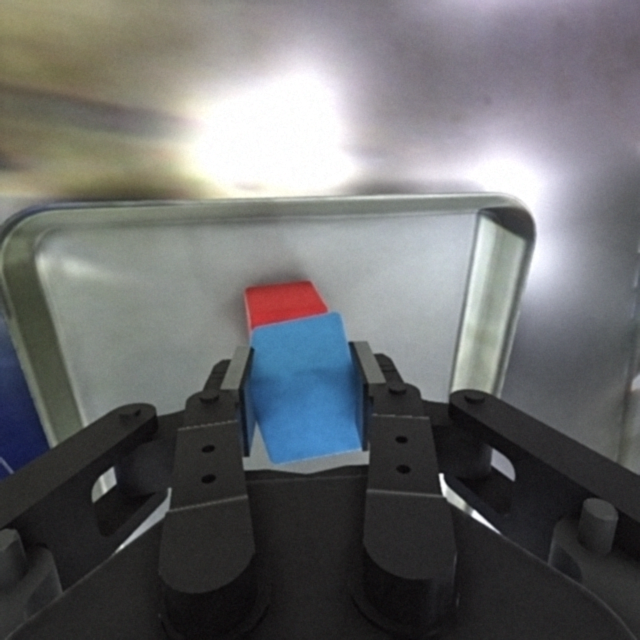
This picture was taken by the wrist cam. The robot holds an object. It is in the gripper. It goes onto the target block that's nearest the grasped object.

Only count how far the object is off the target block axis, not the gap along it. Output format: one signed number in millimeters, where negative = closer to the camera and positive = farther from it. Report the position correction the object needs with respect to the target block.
13.0

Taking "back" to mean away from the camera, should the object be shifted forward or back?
back

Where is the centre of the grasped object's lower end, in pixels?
[305, 358]

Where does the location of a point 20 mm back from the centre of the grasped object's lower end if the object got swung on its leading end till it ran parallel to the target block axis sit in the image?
[317, 387]

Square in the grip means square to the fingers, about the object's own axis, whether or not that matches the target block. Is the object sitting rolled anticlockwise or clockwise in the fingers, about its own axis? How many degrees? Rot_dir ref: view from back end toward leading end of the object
10 deg anticlockwise

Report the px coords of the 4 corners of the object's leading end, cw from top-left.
[251, 326], [339, 308], [354, 388], [275, 403]

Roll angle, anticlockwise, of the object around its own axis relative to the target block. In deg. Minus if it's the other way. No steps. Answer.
10

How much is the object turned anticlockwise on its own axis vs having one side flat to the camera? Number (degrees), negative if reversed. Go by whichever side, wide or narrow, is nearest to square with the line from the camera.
10

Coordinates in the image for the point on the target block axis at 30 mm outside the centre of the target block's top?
[306, 385]

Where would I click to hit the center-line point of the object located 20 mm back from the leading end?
[307, 389]

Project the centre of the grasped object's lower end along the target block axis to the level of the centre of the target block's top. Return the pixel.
[291, 324]

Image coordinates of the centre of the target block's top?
[292, 349]

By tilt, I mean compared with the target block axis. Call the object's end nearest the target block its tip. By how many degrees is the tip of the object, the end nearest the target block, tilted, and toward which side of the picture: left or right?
11° to the right

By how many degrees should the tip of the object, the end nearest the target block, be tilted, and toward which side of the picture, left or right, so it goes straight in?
11° to the left

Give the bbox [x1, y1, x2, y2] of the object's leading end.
[251, 308, 354, 403]
